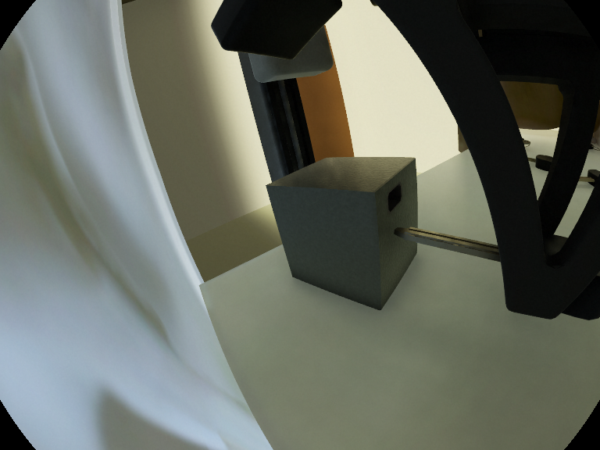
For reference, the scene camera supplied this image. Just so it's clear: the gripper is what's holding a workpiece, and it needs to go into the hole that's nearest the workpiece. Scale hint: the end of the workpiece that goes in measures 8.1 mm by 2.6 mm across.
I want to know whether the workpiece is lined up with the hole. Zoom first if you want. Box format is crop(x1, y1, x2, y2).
crop(310, 160, 470, 320)
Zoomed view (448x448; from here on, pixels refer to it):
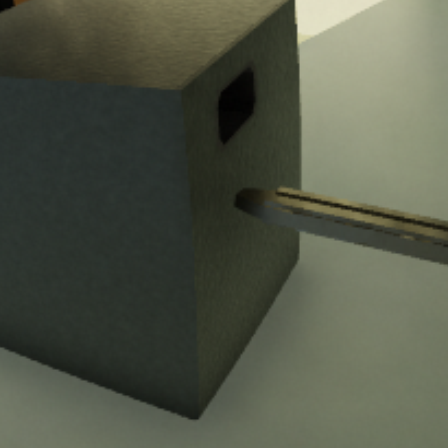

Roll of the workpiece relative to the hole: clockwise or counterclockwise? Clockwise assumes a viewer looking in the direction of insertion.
Clockwise

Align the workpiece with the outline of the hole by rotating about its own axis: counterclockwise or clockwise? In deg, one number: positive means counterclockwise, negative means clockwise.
14

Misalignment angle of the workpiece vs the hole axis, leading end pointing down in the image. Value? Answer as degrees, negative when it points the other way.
-2

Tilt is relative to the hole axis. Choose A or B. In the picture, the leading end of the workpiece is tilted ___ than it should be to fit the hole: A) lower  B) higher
B
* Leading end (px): [239, 197]
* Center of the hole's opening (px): [237, 103]
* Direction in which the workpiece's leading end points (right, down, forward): [-0.73, -0.18, 0.66]
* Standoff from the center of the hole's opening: 1.8 mm
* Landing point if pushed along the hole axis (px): [225, 194]
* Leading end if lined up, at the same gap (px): [251, 105]
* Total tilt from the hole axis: 2°
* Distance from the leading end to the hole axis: 10.8 mm
